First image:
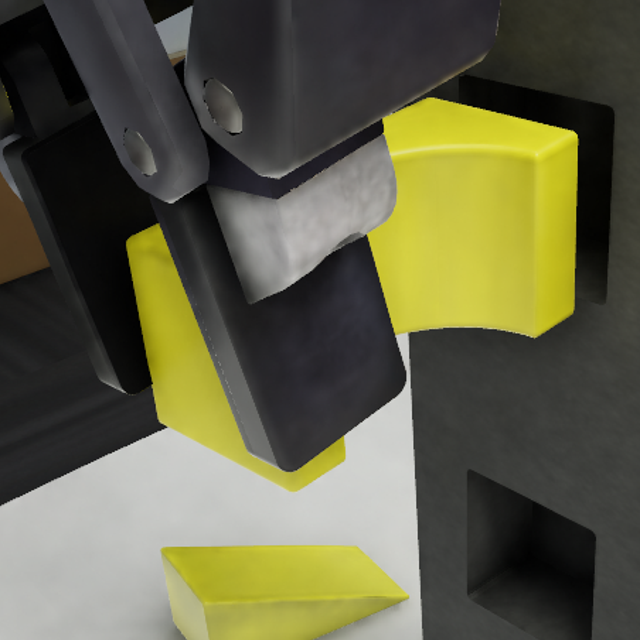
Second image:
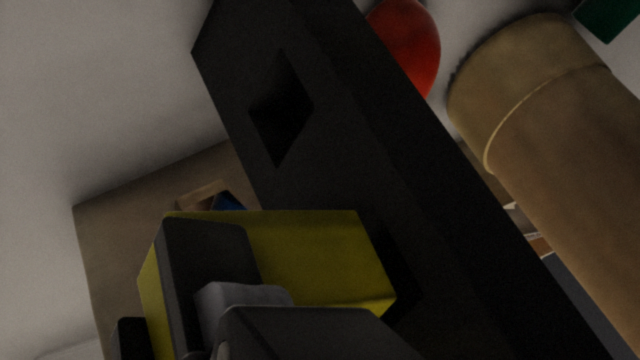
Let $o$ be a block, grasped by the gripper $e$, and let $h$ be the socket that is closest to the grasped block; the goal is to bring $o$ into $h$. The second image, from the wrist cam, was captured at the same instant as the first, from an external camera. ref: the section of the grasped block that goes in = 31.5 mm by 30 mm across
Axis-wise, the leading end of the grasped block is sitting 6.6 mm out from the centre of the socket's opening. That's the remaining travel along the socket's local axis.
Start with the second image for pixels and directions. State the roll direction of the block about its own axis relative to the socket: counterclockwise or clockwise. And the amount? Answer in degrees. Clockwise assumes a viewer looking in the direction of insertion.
Clockwise, 1.5 degrees

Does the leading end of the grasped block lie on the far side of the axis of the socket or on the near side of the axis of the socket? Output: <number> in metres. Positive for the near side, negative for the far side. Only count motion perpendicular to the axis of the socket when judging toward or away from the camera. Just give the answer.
-0.0004

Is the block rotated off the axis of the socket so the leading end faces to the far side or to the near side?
Near side

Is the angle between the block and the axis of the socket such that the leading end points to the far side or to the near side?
Near side

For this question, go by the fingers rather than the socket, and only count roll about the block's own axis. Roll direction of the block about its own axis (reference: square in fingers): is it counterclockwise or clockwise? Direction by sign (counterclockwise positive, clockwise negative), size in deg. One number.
-7.8

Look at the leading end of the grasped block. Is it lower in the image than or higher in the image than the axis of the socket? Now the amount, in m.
Higher, 0.0003 m

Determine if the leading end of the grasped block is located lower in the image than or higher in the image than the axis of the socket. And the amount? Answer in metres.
Higher, 0.0003 m
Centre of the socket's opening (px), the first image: x=529, y=189
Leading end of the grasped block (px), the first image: x=502, y=205
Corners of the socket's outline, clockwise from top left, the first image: x=455, y=69, x=615, y=107, x=606, y=312, x=459, y=257
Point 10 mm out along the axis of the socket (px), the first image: x=486, y=209
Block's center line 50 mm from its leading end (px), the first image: x=265, y=336
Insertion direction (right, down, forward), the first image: [0.75, -0.39, 0.53]
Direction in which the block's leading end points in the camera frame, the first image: [0.71, -0.44, 0.55]
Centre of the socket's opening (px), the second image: x=370, y=278
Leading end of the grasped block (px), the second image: x=353, y=279
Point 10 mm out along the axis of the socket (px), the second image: x=346, y=281
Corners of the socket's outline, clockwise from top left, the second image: x=373, y=204, x=426, y=295, x=367, y=352, x=323, y=264
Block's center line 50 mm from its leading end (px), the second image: x=199, y=295
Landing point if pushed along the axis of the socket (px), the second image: x=369, y=277
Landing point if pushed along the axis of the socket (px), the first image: x=530, y=192
